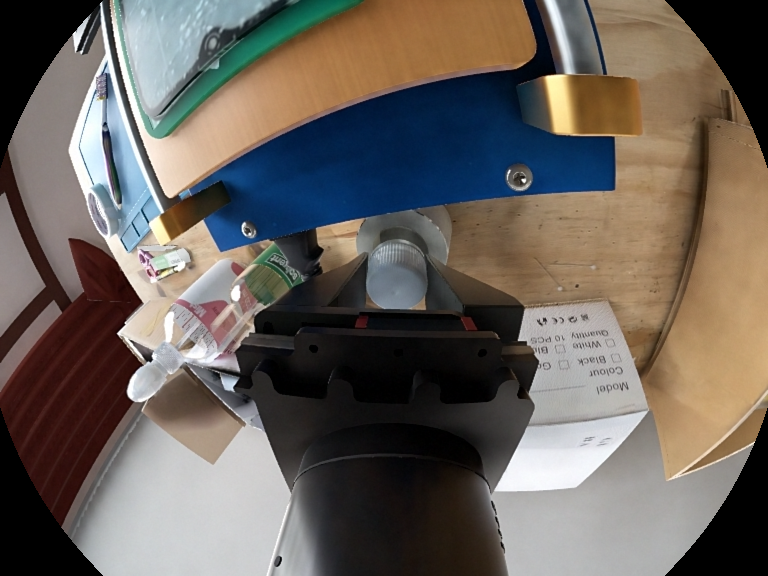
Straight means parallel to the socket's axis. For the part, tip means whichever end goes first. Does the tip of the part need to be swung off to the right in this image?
Yes.
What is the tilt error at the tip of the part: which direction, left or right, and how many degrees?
Left, 12°
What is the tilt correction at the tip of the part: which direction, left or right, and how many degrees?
Right, 12°
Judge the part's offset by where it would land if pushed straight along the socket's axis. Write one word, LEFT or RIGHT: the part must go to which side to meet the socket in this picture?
LEFT
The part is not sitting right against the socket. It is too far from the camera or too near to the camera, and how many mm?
Too far from the camera, by 3 mm.
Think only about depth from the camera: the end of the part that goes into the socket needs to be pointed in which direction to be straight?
Toward the camera
